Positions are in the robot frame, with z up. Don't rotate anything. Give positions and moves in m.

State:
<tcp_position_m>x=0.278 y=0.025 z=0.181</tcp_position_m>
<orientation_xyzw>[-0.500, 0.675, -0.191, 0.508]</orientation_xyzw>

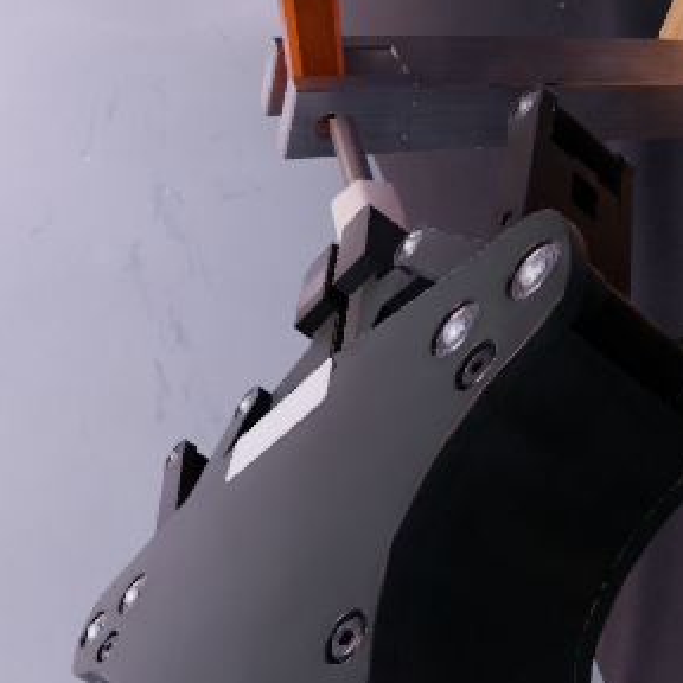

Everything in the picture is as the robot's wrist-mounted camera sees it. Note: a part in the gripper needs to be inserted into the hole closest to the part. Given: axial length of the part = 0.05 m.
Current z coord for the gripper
0.181
